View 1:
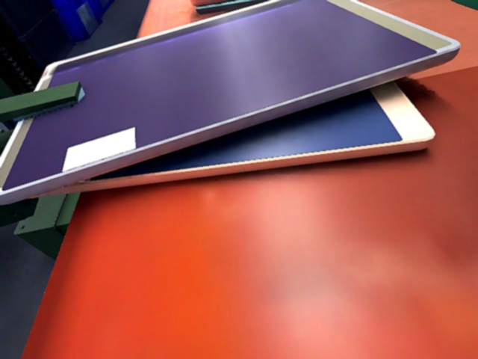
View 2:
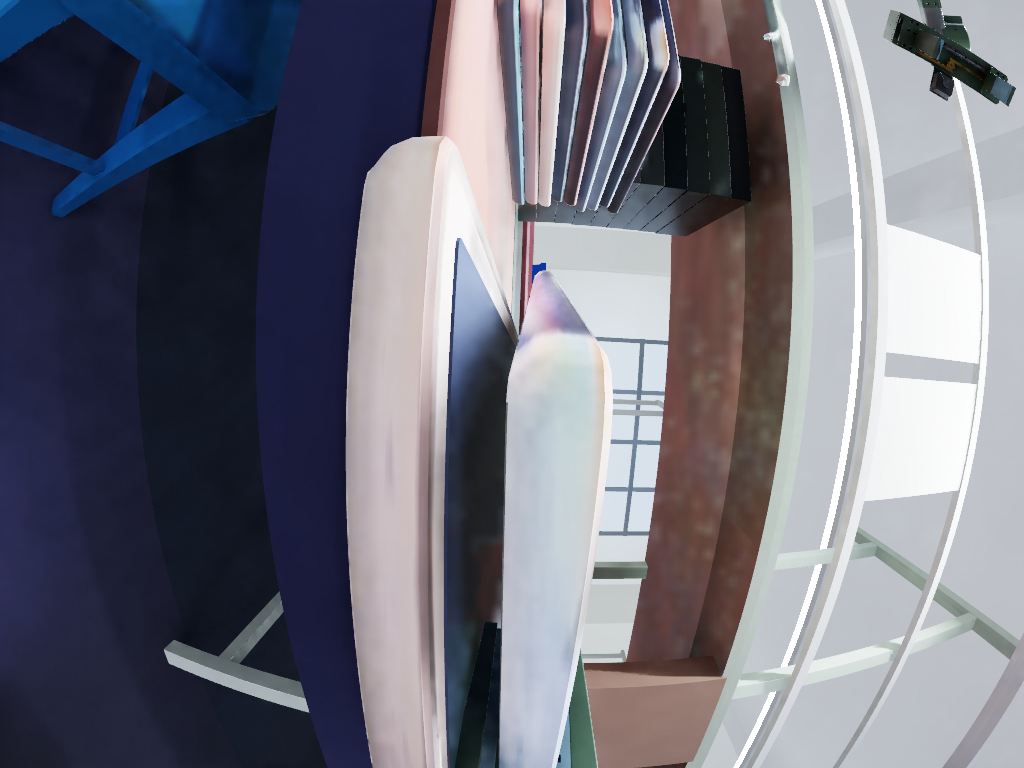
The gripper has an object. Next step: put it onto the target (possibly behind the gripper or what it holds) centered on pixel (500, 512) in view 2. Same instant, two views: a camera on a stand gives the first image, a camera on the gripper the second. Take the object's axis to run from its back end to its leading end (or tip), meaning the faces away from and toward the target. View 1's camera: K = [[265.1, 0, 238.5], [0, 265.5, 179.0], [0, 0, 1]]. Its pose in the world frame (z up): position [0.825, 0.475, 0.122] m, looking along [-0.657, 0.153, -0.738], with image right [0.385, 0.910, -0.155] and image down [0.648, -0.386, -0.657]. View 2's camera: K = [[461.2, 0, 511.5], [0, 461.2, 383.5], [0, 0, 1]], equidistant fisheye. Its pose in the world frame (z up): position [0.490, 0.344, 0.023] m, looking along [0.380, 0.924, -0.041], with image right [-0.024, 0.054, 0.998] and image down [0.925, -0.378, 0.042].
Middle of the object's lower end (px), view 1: [210, 70]
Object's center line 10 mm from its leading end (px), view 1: [207, 58]
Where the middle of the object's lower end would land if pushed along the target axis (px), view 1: [213, 81]
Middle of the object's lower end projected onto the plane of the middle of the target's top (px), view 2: [503, 480]
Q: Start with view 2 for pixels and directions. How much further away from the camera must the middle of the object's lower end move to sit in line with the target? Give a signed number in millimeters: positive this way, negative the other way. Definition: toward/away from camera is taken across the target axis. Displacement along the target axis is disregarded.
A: -10.9
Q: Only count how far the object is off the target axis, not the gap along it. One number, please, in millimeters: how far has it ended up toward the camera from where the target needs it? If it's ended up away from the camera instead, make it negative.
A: -10.9 mm
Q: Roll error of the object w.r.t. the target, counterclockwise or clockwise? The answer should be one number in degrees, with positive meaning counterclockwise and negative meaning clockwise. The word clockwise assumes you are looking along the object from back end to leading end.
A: 15.3
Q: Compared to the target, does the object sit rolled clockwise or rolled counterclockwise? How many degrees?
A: Counterclockwise, 15.3°
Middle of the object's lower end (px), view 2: [523, 481]
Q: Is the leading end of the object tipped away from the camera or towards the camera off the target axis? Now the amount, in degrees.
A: Away, 0.5°
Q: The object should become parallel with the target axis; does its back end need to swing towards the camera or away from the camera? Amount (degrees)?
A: Away, 0.5°
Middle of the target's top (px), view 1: [195, 90]
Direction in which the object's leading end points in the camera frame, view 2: [-1.00, -0.04, 0.05]
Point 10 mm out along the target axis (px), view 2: [523, 513]
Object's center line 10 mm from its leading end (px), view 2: [545, 482]
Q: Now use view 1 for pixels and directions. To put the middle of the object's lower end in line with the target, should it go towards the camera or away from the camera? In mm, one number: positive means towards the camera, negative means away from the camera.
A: 8.6
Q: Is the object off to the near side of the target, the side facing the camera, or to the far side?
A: far
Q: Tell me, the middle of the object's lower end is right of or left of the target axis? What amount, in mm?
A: Right, 16.3 mm
